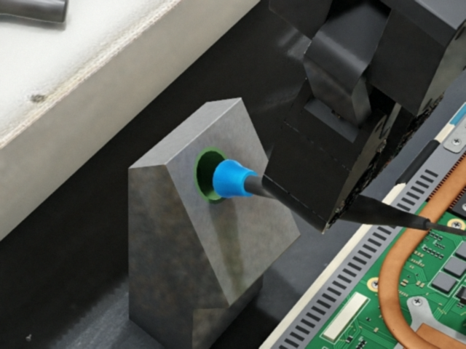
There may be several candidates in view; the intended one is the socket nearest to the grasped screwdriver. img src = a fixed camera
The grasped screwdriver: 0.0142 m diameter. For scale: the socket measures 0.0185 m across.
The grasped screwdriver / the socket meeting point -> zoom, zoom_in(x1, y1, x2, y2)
zoom_in(190, 130, 290, 230)
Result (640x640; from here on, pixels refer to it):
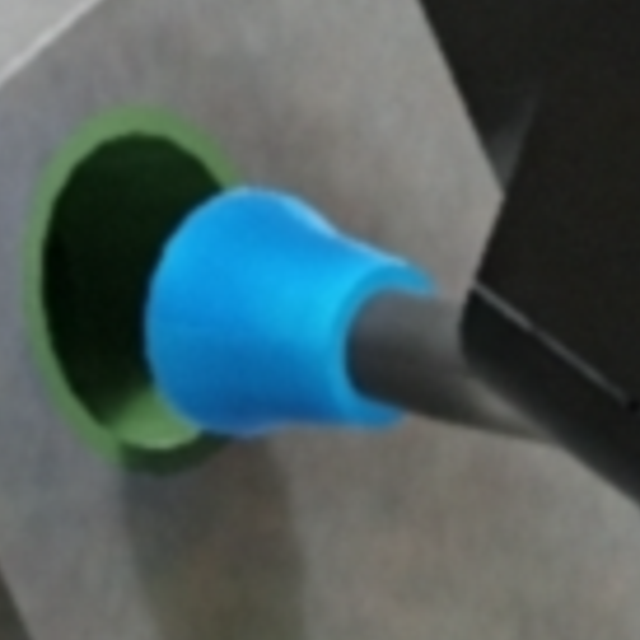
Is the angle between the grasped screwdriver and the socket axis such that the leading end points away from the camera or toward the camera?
away
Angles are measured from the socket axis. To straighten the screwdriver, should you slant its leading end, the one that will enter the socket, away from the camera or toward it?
toward
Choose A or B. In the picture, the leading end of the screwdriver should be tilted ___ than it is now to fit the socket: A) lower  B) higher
A
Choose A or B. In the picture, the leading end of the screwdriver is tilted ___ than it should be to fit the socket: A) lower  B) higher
B
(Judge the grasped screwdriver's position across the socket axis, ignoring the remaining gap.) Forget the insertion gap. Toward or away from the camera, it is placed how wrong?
Too far away from the camera
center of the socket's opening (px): (148, 290)
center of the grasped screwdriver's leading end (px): (221, 307)
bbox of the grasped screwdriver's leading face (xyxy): [134, 187, 308, 426]
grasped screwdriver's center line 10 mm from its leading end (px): (342, 335)
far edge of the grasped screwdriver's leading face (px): (308, 300)
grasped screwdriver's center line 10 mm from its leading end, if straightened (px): (349, 294)
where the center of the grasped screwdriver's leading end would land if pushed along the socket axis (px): (159, 313)
